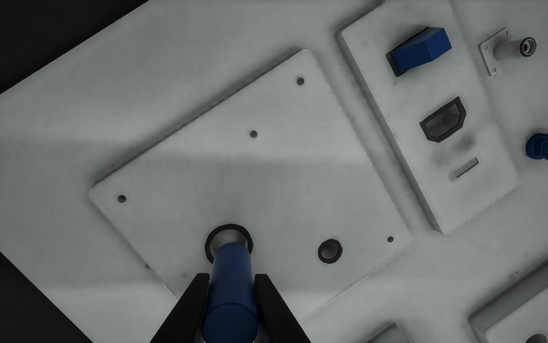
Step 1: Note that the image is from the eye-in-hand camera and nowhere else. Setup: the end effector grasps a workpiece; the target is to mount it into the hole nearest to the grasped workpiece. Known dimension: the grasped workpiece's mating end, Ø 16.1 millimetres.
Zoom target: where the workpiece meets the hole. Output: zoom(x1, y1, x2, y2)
zoom(120, 153, 310, 343)
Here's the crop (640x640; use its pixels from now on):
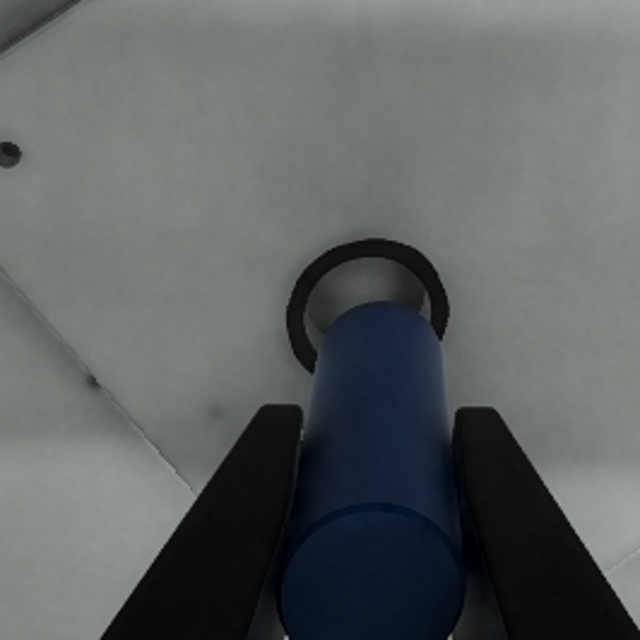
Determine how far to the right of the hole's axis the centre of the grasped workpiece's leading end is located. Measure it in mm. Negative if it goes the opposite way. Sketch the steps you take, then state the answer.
Leading end at (380, 359), hole at (368, 316)
Gap along the axis ≈ 8.6 mm
Pushed straight in, it lands at (376, 330)
Its miss has a component of 6.1 px right
Scale that way ≈ 7.45 px/mm
Offset = 6.1 / 7.45 = 0.8 mm
Answer: 0.8
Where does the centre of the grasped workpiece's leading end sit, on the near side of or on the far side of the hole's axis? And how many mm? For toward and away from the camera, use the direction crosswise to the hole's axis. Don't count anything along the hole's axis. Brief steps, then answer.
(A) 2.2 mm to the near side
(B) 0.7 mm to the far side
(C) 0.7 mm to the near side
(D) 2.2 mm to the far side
Leading end at (380, 359), hole at (368, 316)
Gap along the axis ≈ 8.6 mm
Pushed straight in, it lands at (376, 330)
Its miss has a component of 15.1 px to the far side
Scale that way ≈ 6.79 px/mm
Offset = 15.1 / 6.79 = 2.2 mm
Answer: D
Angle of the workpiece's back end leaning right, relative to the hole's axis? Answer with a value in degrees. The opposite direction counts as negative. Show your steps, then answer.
Leading end at (380, 359)
30 mm back along its center line: (376, 477)
If it were straight, that would be at (398, 495)
The difference has a component of 19.5 px left
At about 9.92 px/mm, that's 19.5 / 9.92 = 2.0 mm
Its back end leans asin(2.0 / 30) = 4° that way, so its leading end points right
Answer: -4
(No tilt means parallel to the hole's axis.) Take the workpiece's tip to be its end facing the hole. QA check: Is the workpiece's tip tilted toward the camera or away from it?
The tip is tilted 5° away from the camera.
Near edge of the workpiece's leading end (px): (372, 300)
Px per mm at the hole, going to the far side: 6.8
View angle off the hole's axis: 25°
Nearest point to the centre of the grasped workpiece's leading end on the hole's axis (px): (371, 345)
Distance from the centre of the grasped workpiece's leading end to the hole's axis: 2.4 mm
